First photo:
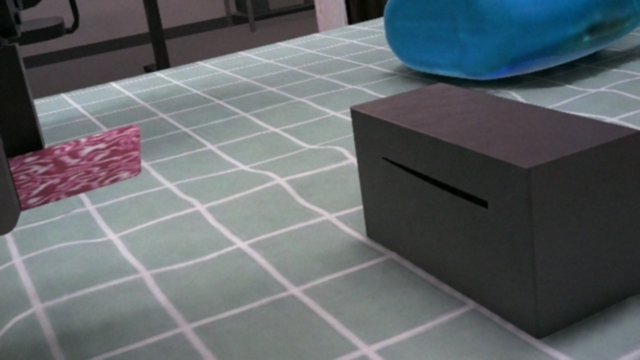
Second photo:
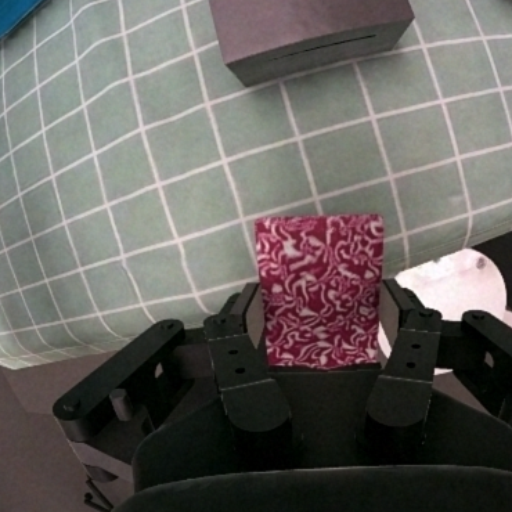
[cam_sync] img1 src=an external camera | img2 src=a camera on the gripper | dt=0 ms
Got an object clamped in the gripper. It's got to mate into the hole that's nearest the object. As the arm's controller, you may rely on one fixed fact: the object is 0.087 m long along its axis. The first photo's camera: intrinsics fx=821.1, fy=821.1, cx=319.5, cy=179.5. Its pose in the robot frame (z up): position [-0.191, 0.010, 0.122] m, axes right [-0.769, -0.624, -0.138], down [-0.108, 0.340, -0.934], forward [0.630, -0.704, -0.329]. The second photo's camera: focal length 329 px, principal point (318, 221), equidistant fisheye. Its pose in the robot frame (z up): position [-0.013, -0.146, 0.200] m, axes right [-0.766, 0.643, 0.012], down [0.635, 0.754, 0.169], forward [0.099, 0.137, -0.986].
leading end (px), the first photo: (140, 146)
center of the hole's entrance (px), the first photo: (429, 180)
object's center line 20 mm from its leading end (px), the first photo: (71, 165)
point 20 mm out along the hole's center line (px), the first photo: (374, 198)
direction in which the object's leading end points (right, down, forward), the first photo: [0.95, -0.28, 0.13]
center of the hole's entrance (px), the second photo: (322, 46)
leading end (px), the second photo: (319, 215)
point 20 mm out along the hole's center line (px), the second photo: (333, 81)
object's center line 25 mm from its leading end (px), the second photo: (320, 269)
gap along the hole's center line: 8.04 cm
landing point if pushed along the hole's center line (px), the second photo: (269, 40)
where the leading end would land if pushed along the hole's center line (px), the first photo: (379, 84)
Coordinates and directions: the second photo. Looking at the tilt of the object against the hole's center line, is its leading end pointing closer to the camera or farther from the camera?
closer
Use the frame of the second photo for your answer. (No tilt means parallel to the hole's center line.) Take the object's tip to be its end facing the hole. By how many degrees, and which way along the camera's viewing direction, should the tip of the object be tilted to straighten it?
4° away from the camera
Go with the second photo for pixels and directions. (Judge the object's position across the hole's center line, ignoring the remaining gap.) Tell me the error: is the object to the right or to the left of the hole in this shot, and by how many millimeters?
To the left, 23.3 millimeters
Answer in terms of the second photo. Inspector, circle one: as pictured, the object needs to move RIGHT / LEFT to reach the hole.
Right
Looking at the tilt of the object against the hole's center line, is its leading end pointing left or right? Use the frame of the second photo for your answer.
right
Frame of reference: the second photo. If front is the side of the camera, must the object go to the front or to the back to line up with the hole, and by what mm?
To the back, 28.4 mm.
